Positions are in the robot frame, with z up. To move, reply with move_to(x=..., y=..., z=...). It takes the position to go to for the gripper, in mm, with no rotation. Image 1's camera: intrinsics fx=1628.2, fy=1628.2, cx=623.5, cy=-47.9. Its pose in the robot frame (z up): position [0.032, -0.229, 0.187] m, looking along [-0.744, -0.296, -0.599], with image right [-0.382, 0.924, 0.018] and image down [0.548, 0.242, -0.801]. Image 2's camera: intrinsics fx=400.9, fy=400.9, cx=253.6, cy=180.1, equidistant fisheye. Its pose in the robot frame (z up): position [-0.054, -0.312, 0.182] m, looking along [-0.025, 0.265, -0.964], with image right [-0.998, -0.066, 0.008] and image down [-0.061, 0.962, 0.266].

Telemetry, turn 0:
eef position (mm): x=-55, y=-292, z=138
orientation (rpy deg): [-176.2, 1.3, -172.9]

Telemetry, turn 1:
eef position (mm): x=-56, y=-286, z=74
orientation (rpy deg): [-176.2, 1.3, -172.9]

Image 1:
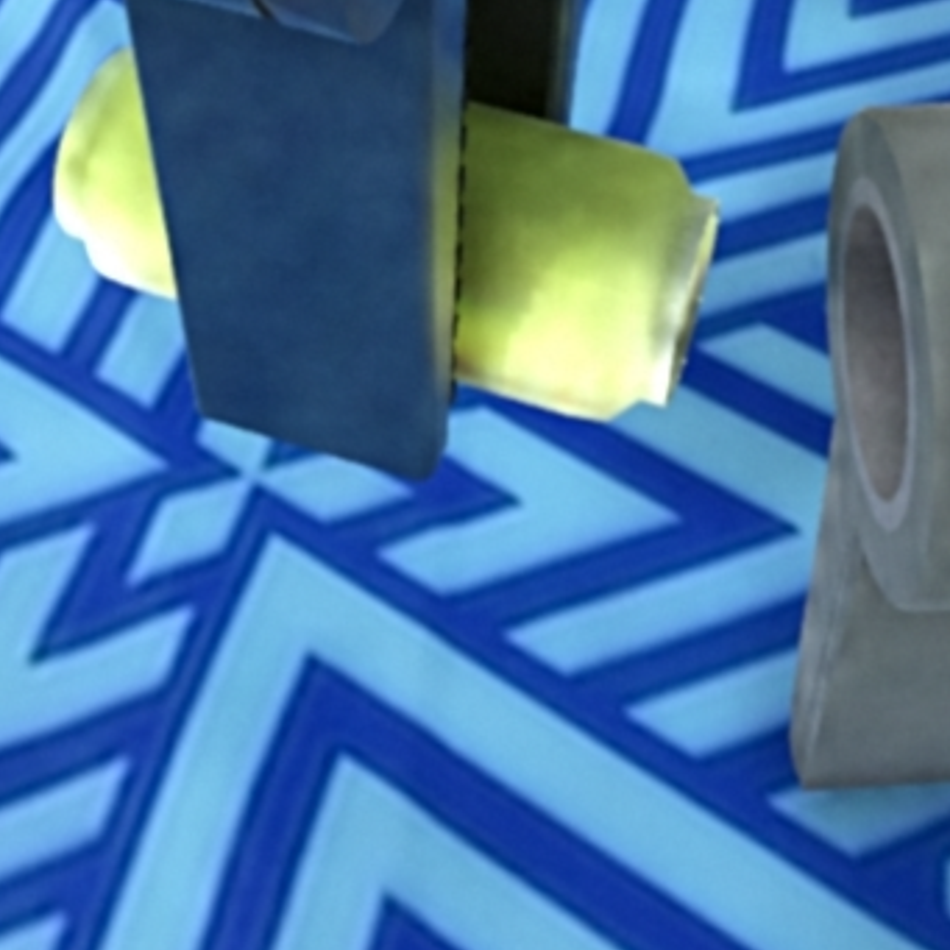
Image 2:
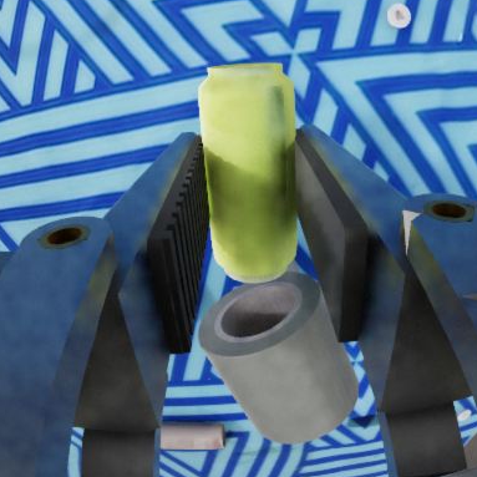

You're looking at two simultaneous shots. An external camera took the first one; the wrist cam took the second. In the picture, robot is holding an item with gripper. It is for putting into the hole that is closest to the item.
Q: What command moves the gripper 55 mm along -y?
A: move_to(x=-56, y=-341, z=74)
